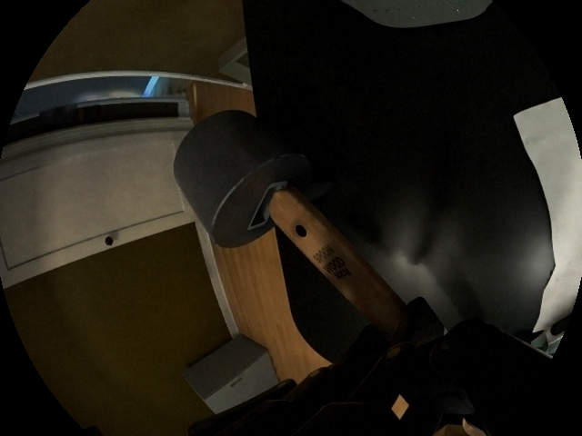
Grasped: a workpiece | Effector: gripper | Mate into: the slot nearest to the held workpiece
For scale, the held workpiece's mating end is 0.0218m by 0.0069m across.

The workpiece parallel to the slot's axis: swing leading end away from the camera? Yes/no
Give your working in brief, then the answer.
If it were straight, the workpiece would be seen about 64° from end-on
It's seen about 70° from end-on
Its back end leans 70 - 64 = 6° away from the camera, so its leading end points toward the camera
Answer: Yes

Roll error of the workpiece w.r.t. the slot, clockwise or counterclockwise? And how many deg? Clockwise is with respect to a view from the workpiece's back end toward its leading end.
Counterclockwise, 12°

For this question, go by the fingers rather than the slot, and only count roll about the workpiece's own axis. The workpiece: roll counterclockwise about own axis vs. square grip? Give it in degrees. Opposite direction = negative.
+13

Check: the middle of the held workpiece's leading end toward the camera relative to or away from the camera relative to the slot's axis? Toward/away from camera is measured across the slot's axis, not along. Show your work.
Leading end at (275, 195), slot at (266, 206)
Gap along the axis ≈ 0.7 mm
Pushed straight in, it lands at (274, 194)
Its miss has a component of 3.6 px toward the camera
Scale that way ≈ 0.88 px/mm
Offset = 3.6 / 0.88 = 4.1 mm
Answer: Toward

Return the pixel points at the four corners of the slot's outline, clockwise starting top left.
(269, 187), (285, 184), (264, 221), (249, 227)

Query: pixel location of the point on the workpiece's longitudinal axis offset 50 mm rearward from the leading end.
(348, 274)

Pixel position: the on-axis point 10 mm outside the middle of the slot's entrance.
(279, 220)

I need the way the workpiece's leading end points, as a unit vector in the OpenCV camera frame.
[-0.66, -0.72, 0.21]

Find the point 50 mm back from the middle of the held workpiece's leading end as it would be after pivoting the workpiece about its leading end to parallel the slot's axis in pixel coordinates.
(351, 274)
